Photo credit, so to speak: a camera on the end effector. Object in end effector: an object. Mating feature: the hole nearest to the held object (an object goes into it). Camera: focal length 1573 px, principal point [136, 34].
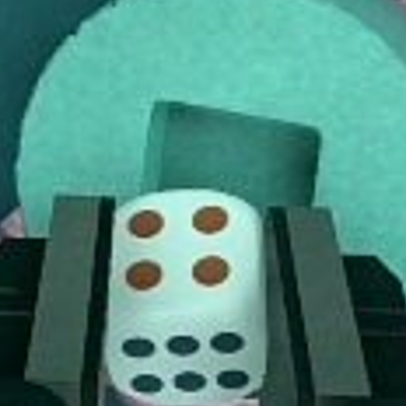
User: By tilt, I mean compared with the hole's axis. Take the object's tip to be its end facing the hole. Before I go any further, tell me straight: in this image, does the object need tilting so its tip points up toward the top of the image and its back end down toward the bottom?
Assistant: No
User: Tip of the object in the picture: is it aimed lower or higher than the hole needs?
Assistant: higher
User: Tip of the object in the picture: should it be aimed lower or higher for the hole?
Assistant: lower
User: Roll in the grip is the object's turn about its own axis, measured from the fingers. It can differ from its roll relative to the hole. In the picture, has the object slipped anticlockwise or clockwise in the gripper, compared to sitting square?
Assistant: anticlockwise
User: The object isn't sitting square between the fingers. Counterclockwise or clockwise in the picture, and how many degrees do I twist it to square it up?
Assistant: Clockwise, 9.9°
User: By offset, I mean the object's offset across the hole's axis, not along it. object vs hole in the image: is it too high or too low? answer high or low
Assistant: high
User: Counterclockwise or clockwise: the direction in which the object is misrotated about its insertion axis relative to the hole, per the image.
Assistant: counterclockwise
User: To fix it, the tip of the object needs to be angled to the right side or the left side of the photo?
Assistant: It needs to be angled to the right side.
